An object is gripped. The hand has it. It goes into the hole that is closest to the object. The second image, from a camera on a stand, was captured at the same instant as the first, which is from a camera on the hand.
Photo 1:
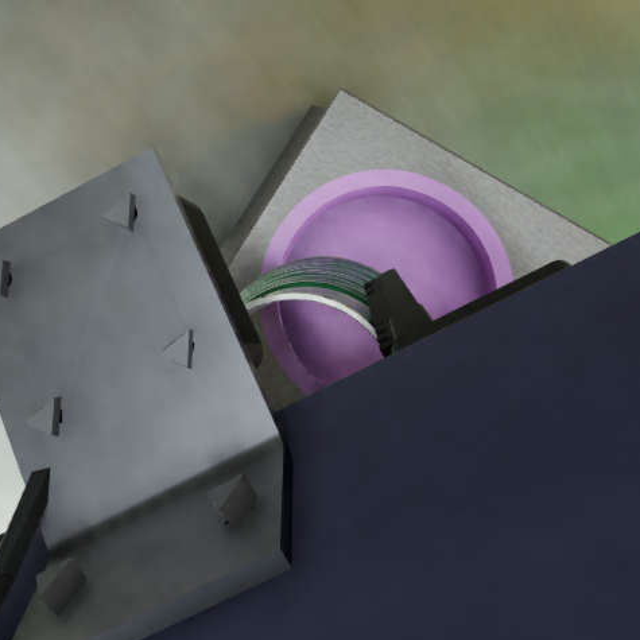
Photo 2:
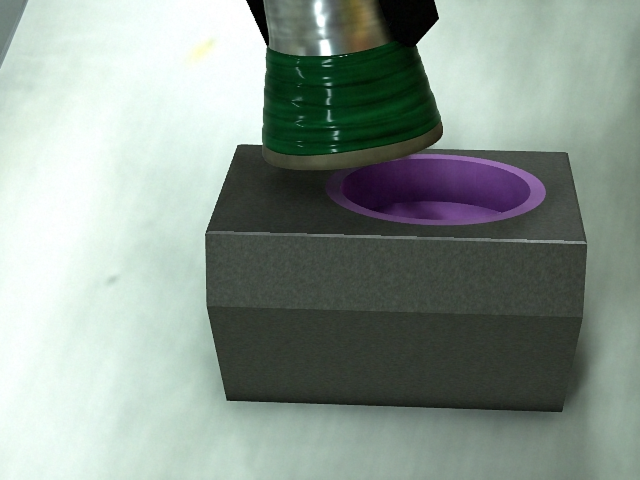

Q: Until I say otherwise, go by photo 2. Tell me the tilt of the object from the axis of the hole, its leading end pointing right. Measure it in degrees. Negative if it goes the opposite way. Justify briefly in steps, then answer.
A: Leading end at (353,144)
30 mm back along its center line: (340,51)
If it were straight, that would be at (354,51)
The difference has a component of 13.8 px left
At about 3.22 px/mm, that's 13.8 / 3.22 = 4.3 mm
Its tail end leans asin(4.3 / 30) = 8° that way, so its leading end points right
Final answer: 8
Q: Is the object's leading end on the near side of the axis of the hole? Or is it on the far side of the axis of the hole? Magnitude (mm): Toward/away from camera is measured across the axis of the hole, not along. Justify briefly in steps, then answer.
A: Leading end at (353,144), hole at (435,187)
Gap along the axis ≈ 12.5 mm
Pushed straight in, it lands at (352,181)
Its miss has a component of 4.4 px to the far side
Scale that way ≈ 1.01 px/mm
Offset = 4.4 / 1.01 = 4.4 mm
Final answer: Far side, 4.4 mm
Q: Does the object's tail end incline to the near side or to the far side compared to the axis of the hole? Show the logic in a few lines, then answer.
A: If it were straight, the object would be seen about 73° from end-on
It's seen about 75° from end-on
Its tail end leans 75 - 73 = 2° to the far side, so its leading end points to the near side
Final answer: Far side
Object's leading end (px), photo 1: (324,370)
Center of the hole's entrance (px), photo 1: (386,293)
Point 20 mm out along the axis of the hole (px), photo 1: (392,287)
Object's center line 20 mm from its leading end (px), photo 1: (315,381)
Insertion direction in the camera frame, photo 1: [0.03, 0.21, 0.98]
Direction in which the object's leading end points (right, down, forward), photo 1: [0.14, 0.10, 0.99]
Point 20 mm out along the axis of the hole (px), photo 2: (437,126)
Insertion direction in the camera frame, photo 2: [0.00, 0.94, 0.35]
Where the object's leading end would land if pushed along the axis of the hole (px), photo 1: (324,369)
